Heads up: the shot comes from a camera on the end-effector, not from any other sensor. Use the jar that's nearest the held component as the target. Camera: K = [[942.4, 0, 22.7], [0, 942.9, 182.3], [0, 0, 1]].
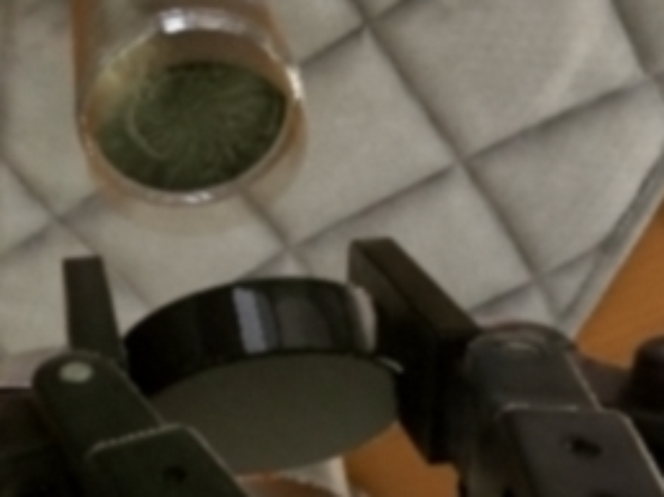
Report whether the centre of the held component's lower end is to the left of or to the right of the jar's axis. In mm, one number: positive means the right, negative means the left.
+1.5
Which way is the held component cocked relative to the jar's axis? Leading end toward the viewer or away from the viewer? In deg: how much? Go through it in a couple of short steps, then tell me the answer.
If it were straight, the held component would be seen about 48° from end-on
It's seen about 63° from end-on
Its tail end leans 63 - 48 = 15° away from the viewer, so its leading end points toward the viewer
Final answer: Toward, 15 degrees
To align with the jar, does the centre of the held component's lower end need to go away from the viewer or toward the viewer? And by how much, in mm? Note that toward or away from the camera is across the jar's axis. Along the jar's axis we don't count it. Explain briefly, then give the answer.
Leading end at (248, 351), jar at (195, 152)
Gap along the axis ≈ 34.7 mm
Pushed straight on, it lands at (218, 218)
Its miss has a component of 69.4 px away from the viewer
Scale that way ≈ 4.23 px/mm
Offset = 69.4 / 4.23 = 16.4 mm
Final answer: Toward, 16.4 mm
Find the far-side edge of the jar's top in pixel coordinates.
(213, 235)
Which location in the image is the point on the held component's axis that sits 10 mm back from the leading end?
(261, 408)
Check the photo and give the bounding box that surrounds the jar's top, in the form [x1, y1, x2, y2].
[85, 55, 308, 236]
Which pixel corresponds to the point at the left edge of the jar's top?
(88, 175)
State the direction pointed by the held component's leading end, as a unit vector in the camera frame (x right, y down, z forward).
[-0.05, -0.77, 0.63]
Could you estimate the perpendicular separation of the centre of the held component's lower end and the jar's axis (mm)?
16.5 mm
